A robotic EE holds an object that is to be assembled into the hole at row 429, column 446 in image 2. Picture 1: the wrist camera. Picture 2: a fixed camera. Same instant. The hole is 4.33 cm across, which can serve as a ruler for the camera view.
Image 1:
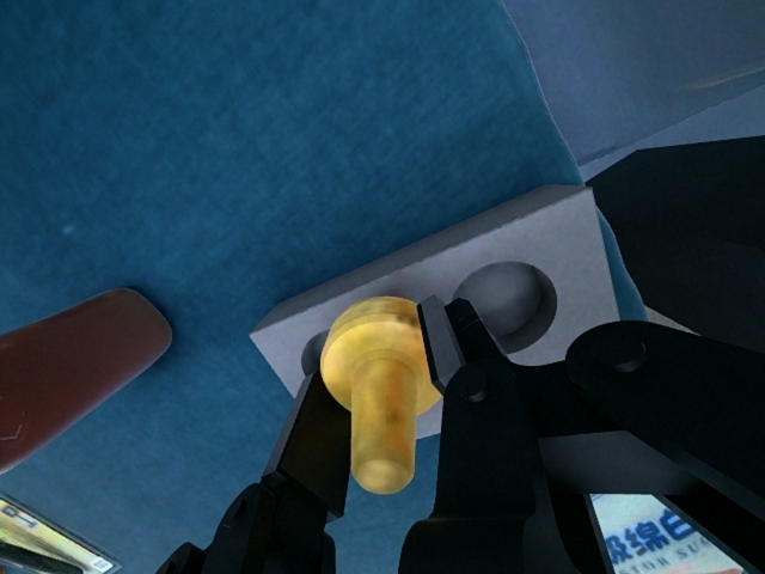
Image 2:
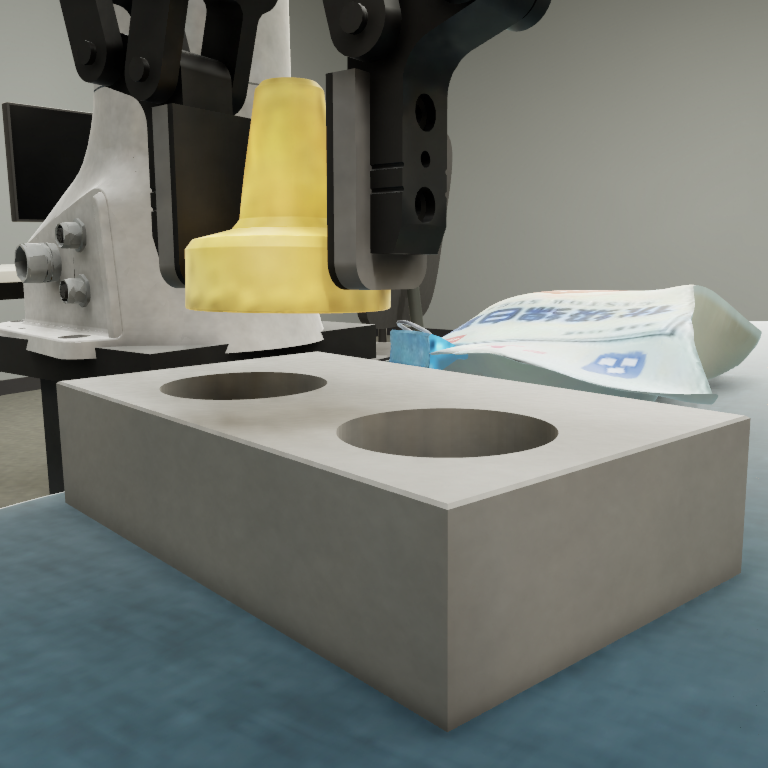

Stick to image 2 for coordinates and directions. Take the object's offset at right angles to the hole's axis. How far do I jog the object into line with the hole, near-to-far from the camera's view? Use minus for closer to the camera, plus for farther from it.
-13.3 mm
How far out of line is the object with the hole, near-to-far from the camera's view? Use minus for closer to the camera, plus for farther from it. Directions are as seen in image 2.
+13.3 mm
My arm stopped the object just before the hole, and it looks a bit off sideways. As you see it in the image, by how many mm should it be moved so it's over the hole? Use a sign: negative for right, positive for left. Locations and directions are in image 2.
-31.2 mm
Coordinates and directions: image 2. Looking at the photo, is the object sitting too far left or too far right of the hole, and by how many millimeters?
Too far left, 31.2 mm
